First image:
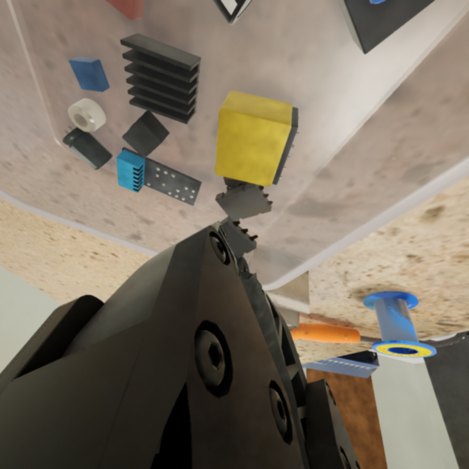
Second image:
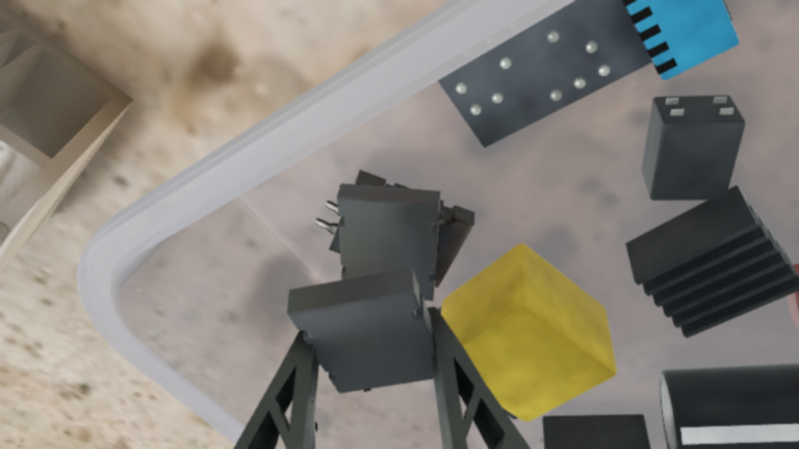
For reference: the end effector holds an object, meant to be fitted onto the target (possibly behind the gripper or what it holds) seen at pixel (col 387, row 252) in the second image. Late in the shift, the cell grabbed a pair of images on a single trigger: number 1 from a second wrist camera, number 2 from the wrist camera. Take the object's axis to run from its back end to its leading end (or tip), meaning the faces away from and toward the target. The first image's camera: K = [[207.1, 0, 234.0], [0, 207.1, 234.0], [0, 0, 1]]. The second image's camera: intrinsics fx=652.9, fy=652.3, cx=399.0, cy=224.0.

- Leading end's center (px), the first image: (224, 241)
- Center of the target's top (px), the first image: (242, 205)
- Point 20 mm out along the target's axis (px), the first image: (236, 233)
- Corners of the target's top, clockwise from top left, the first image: (214, 199), (255, 185), (271, 211), (232, 222)
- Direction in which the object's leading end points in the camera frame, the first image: [0.13, -0.62, 0.77]
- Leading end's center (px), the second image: (372, 323)
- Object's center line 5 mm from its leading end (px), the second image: (372, 349)
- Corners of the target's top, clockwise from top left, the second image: (336, 196), (439, 205), (433, 302), (341, 294)
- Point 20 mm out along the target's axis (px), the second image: (372, 325)
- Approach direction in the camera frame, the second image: [0.12, -0.61, 0.78]
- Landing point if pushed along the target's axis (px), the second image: (391, 231)
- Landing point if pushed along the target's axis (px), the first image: (233, 207)

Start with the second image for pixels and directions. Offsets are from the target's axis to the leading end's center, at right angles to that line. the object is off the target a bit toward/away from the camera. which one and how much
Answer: toward, 5.5 mm

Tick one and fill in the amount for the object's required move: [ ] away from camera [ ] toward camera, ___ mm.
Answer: Away from camera, 5.5 mm

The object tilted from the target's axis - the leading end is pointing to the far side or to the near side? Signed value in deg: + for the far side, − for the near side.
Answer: -8

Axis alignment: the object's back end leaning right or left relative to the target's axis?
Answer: Right

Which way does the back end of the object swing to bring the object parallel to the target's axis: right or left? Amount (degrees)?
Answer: 10 deg left

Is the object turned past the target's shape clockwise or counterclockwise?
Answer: counterclockwise

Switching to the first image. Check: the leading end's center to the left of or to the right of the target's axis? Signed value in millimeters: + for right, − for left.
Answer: -4.5

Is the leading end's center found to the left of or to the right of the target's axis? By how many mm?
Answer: 4.5 mm left
